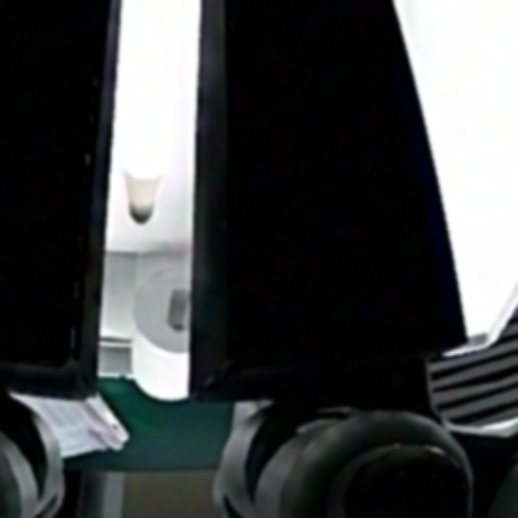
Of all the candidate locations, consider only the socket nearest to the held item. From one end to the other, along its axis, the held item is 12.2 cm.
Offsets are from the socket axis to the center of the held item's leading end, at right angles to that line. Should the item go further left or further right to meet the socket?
right

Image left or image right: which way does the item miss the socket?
Image left

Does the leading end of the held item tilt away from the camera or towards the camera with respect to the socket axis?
towards

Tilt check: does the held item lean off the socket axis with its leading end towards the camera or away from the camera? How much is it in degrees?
towards, 15°

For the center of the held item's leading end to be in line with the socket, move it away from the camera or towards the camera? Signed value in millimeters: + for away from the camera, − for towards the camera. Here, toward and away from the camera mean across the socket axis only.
-7.1

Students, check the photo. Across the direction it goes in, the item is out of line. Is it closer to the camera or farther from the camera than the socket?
Farther

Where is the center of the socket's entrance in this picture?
(183, 309)

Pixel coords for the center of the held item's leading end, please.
(140, 218)

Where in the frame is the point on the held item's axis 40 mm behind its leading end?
(153, 17)

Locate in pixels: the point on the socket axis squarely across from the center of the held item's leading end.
(193, 261)

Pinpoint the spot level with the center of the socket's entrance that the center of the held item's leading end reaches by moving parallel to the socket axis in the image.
(139, 272)
